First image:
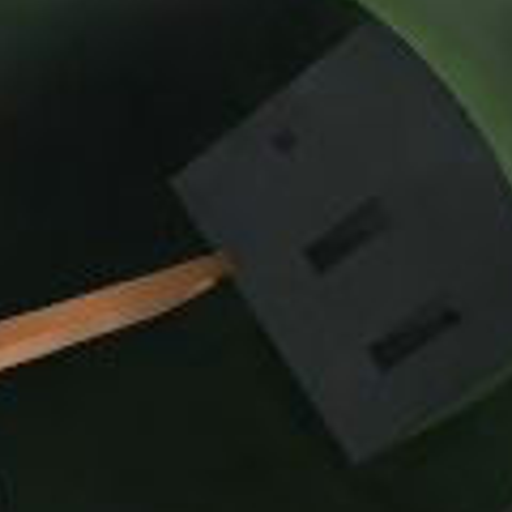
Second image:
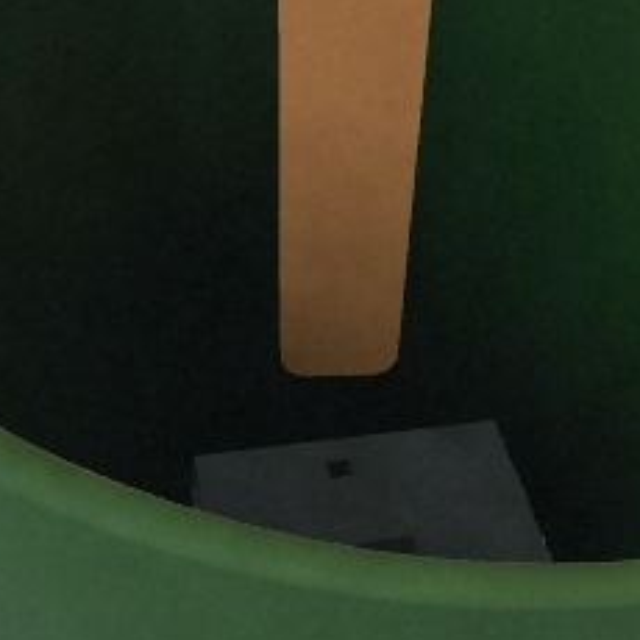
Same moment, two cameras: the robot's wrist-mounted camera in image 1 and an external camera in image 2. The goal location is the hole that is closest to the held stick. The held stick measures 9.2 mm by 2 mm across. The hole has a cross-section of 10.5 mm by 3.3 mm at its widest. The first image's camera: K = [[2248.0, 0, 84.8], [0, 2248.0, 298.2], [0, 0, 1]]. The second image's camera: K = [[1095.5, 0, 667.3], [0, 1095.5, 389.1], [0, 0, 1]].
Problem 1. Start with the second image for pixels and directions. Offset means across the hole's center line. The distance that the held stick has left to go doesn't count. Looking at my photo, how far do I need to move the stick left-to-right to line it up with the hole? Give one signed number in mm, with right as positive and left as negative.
+3.7 mm

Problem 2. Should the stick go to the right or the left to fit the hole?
It should go to the right.

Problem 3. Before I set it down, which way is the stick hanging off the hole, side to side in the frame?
Left

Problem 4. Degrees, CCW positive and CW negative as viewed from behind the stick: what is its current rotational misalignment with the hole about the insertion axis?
-6.5°
